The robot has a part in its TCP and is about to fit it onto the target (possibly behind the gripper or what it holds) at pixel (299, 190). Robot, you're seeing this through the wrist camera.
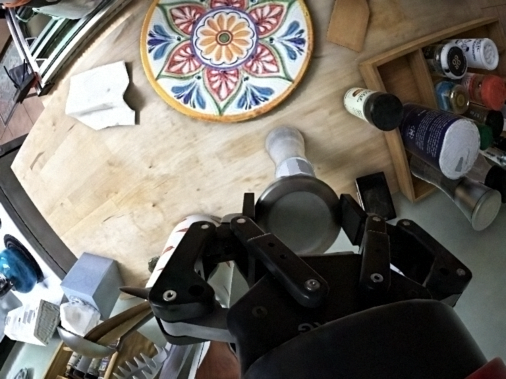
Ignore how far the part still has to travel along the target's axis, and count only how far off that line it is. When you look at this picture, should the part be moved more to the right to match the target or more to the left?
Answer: right
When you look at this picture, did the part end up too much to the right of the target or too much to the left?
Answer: left
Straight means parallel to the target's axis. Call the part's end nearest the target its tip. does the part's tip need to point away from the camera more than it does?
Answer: no
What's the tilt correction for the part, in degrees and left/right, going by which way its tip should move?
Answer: 5.4° right
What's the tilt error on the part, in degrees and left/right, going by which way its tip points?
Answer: 5.4° left
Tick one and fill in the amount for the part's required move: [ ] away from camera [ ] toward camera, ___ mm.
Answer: Away from camera, 5.6 mm
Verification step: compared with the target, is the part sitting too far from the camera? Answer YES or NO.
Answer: NO
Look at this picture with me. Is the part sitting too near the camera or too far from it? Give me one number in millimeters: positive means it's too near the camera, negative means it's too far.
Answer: +5.6 mm
